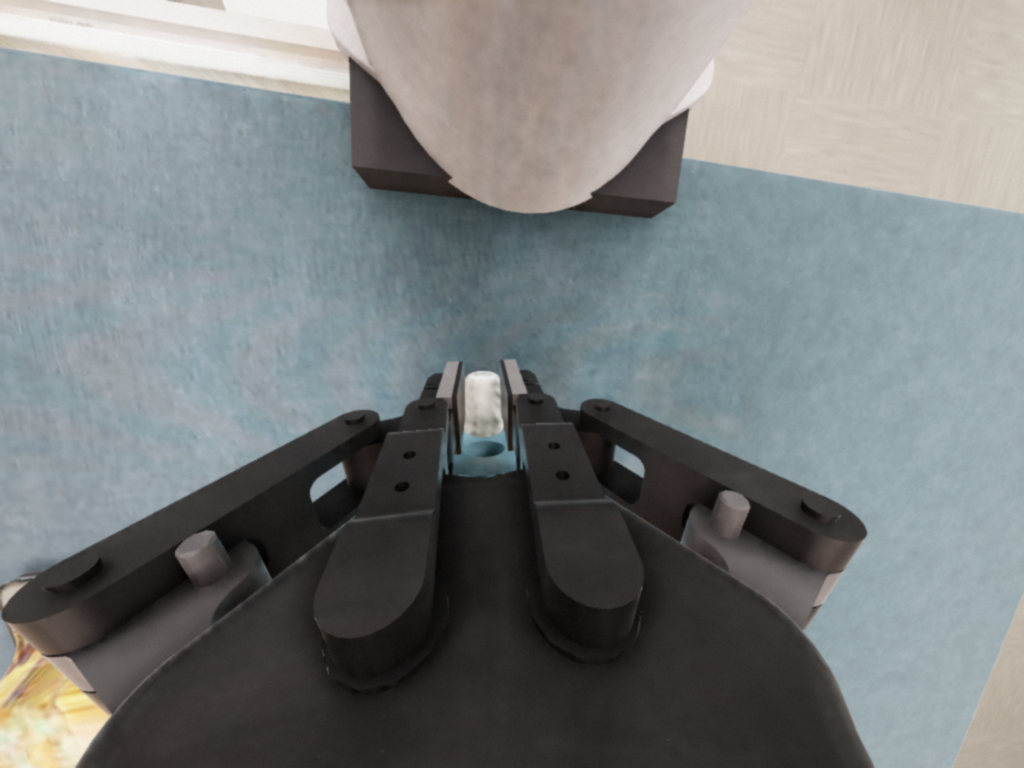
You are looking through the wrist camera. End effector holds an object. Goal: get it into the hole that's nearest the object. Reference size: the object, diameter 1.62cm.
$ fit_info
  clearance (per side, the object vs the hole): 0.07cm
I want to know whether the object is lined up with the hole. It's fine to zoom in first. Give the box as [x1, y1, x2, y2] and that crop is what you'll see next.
[380, 340, 540, 500]
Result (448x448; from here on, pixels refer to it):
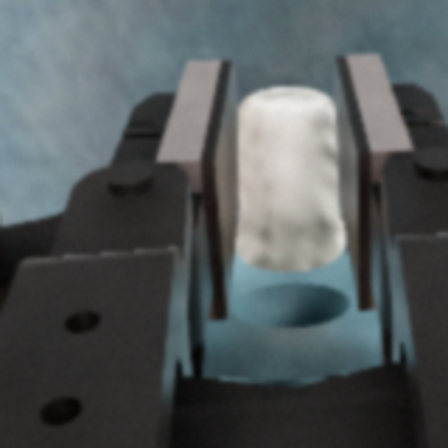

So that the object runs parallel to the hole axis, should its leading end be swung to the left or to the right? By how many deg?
0°

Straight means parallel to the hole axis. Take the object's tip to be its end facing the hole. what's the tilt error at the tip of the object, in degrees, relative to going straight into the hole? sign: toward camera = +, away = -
-9°

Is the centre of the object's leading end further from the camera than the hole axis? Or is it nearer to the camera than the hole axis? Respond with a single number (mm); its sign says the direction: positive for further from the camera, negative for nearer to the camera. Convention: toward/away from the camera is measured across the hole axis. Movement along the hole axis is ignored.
0.2
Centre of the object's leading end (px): [290, 246]
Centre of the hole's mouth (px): [291, 304]
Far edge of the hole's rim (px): [291, 283]
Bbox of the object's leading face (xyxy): [235, 222, 345, 273]
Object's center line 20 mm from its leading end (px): [287, 119]
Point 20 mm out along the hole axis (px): [288, 175]
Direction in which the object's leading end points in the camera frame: [-0.01, 0.94, 0.33]
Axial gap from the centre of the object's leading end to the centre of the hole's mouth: 9.0 mm
